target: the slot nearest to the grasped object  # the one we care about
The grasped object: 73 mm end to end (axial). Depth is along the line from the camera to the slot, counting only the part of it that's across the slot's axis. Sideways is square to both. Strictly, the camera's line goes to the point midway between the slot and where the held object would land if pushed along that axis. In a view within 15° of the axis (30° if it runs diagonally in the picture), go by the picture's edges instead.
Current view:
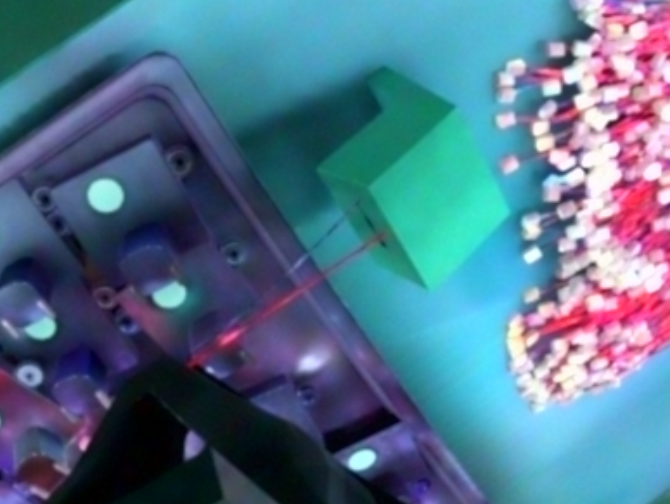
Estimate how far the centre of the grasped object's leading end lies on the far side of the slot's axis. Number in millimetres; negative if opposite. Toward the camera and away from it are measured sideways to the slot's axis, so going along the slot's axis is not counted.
-8.4
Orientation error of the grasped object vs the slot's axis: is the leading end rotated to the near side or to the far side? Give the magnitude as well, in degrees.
9 deg to the near side
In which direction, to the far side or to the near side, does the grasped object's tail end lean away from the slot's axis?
far side
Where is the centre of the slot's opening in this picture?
(372, 226)
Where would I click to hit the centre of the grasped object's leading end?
(373, 217)
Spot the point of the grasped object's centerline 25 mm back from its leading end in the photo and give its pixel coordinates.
(289, 284)
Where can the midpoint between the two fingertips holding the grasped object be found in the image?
(162, 375)
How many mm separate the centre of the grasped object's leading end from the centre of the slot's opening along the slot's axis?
0.7 mm
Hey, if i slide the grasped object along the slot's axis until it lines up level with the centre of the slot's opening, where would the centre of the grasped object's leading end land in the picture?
(375, 215)
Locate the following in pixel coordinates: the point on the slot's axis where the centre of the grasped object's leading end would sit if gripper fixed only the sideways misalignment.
(369, 228)
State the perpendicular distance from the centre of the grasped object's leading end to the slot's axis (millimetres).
8.5
